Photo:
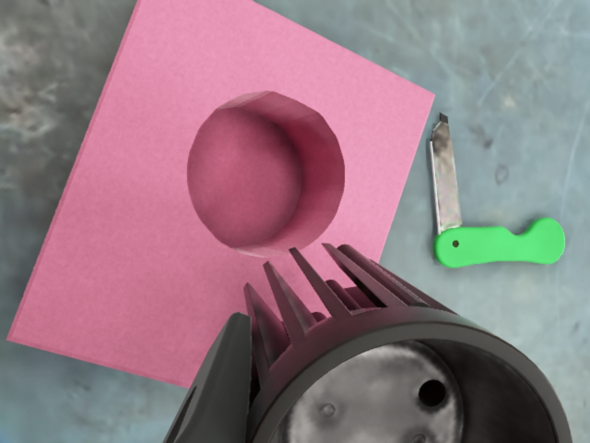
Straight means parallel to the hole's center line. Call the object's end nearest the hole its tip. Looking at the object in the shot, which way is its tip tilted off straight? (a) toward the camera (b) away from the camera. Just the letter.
b

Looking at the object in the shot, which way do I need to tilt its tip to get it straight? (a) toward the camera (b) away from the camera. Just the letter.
a

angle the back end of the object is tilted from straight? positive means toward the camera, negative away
+10°

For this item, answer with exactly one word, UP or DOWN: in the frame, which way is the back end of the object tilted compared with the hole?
DOWN

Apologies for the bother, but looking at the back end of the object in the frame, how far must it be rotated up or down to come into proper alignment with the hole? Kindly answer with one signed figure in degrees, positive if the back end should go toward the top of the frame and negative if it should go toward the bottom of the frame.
+9°

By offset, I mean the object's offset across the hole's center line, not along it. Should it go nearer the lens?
Yes

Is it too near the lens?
No

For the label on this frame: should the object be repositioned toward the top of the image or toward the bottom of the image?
Top

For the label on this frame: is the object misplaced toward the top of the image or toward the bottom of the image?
Bottom

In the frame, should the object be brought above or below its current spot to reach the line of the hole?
Above
